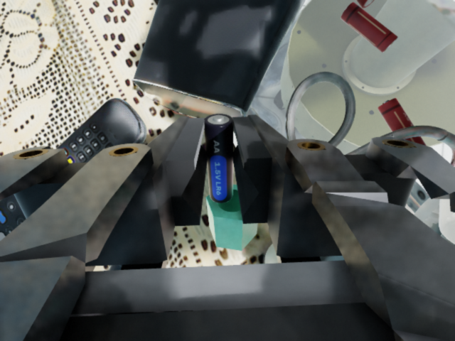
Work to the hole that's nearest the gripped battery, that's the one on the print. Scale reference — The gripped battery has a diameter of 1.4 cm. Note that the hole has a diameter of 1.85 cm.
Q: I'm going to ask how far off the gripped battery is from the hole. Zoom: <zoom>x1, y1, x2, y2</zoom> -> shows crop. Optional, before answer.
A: <zoom>170, 90, 300, 220</zoom>
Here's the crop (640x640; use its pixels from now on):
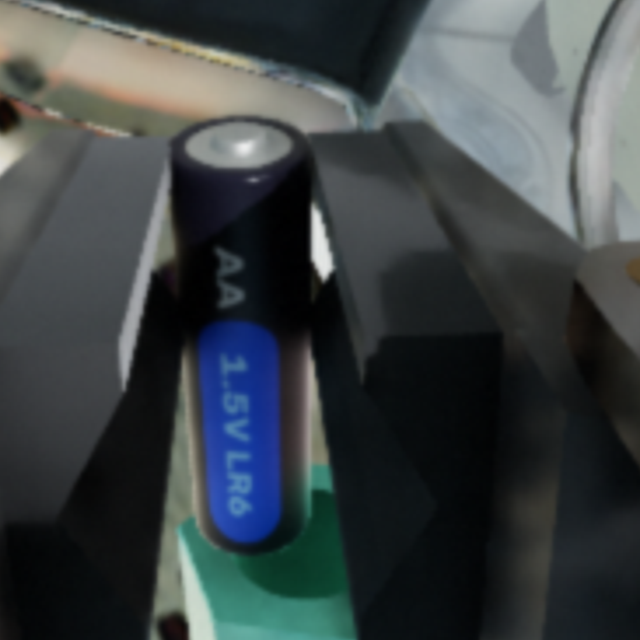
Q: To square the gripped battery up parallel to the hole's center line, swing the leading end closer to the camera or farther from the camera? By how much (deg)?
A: 1.2° farther
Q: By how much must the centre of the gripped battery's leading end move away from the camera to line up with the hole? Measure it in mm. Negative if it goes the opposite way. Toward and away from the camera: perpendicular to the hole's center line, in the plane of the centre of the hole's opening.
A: -1.7
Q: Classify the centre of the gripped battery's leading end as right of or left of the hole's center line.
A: left
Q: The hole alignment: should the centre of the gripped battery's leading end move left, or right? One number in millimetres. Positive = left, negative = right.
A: -6.5
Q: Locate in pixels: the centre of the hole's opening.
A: (306, 541)
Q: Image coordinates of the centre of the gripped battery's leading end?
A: (252, 517)
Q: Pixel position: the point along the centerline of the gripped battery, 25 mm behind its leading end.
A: (246, 350)
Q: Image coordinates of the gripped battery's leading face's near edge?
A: (253, 559)
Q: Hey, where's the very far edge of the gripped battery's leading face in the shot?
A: (252, 479)
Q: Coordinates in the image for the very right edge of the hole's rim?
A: (382, 538)
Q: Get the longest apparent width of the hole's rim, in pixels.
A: 151
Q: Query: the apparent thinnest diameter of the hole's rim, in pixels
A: 111
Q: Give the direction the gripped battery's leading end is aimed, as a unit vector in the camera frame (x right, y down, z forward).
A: [0.01, 0.79, 0.61]
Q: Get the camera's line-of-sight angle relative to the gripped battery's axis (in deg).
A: 45.9
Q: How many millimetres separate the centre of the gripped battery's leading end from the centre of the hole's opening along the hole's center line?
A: 2.7 mm
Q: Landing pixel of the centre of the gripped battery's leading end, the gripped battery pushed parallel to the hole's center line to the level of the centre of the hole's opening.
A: (253, 532)
